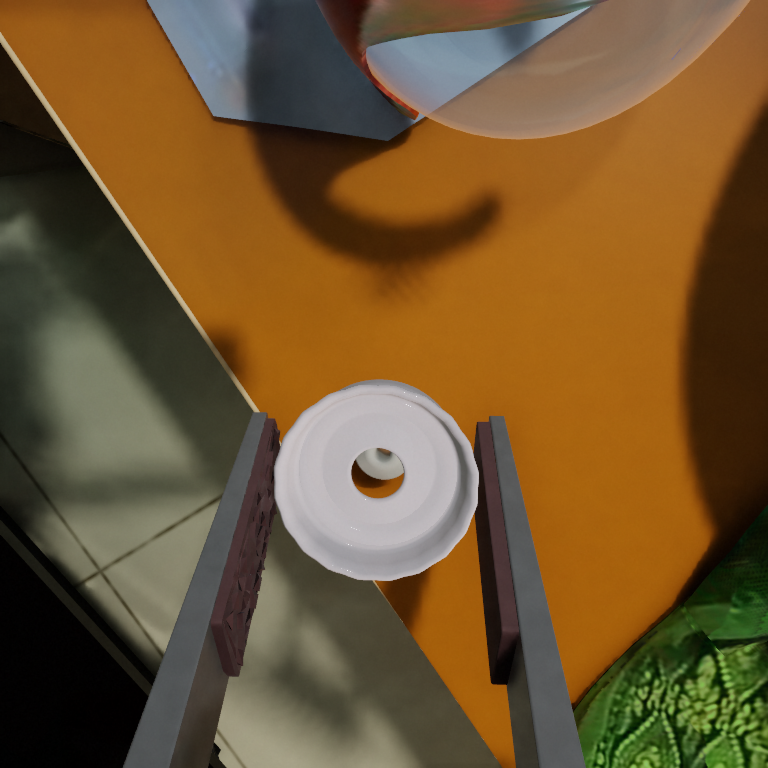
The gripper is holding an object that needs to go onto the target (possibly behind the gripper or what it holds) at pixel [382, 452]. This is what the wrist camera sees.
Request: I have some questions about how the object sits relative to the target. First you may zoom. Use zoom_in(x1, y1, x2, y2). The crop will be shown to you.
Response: zoom_in(280, 300, 490, 510)
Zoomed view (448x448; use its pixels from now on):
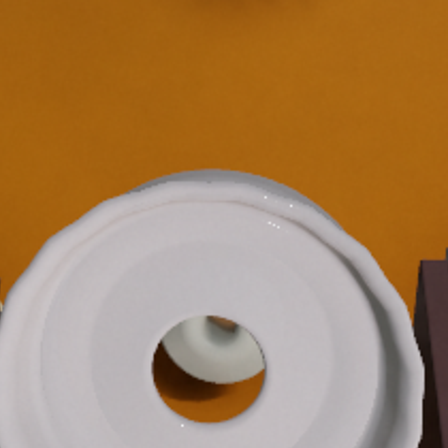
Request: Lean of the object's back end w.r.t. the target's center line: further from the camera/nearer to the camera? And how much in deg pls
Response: nearer, 2°
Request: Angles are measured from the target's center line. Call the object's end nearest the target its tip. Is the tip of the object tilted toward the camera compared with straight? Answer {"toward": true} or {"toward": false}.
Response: {"toward": false}
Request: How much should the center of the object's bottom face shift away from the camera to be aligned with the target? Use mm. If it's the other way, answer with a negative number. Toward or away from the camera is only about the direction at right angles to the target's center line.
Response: 2.3
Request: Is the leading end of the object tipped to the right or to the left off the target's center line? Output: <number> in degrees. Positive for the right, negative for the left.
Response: -4
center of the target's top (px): (219, 324)
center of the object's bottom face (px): (213, 334)
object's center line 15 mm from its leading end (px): (207, 373)
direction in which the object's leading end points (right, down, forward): [0.04, -0.18, 0.98]
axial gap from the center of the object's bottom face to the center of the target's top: 10.9 mm
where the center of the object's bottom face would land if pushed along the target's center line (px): (223, 308)
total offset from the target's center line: 2.3 mm
